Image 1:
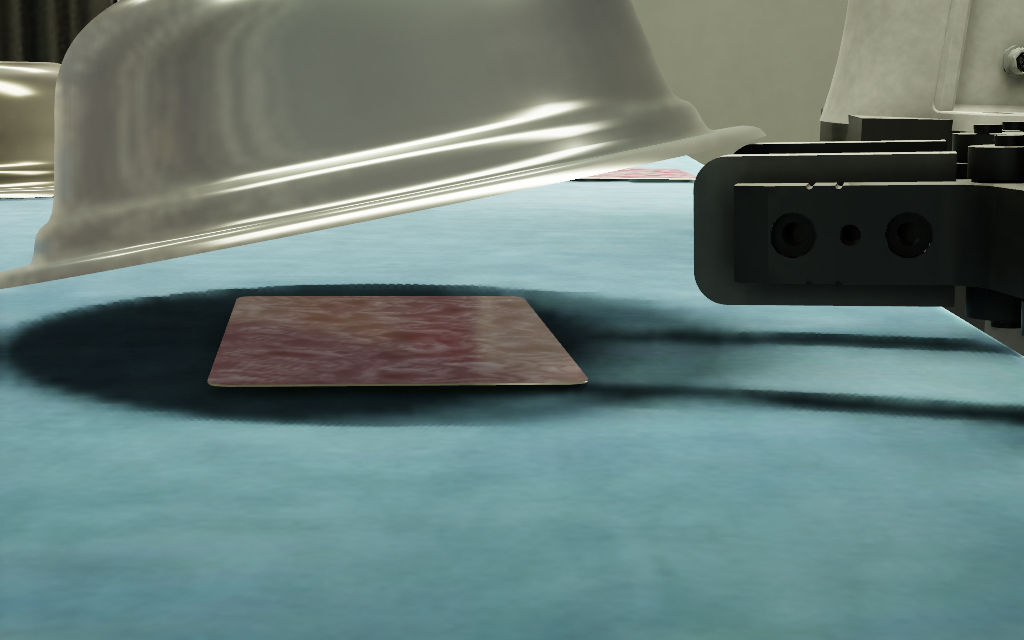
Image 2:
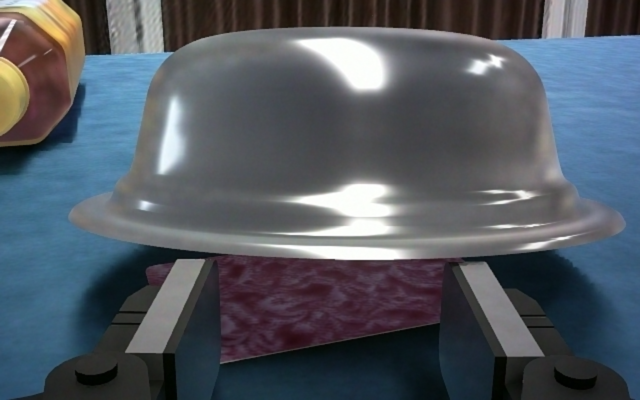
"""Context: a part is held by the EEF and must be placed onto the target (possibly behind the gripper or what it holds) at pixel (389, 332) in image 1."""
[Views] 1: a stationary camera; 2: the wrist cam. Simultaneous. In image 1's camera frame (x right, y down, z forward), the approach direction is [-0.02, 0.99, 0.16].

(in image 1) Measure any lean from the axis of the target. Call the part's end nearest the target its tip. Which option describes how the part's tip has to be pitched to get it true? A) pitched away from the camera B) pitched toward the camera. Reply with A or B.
A
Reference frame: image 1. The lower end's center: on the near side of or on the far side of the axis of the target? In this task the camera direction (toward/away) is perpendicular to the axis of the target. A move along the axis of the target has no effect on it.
Far side
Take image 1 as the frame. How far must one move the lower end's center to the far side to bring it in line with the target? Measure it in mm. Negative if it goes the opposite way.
-7
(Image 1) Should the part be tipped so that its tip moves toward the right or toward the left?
Its tip should move toward the left.
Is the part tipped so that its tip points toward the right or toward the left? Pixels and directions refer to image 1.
Its tip points toward the right.
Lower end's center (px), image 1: (378, 210)
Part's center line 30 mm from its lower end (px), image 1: (343, 40)
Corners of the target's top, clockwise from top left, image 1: (235, 295), (524, 295), (594, 382), (202, 385)
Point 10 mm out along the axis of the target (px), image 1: (390, 275)
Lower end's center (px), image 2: (343, 206)
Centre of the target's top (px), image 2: (322, 284)
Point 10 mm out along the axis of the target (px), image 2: (322, 250)
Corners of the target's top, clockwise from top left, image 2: (142, 266), (421, 227), (525, 306), (173, 371)
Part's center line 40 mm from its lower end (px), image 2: (345, 51)
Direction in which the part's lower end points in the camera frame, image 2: [-0.01, 0.99, 0.12]
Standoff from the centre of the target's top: 21 mm
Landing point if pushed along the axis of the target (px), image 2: (343, 278)
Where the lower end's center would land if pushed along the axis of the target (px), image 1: (377, 326)
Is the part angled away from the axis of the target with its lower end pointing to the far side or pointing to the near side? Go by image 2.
Near side
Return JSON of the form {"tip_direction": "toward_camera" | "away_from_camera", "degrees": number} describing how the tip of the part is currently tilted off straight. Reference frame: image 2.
{"tip_direction": "toward_camera", "degrees": 12}
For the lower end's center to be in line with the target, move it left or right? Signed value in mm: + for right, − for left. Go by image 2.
-6
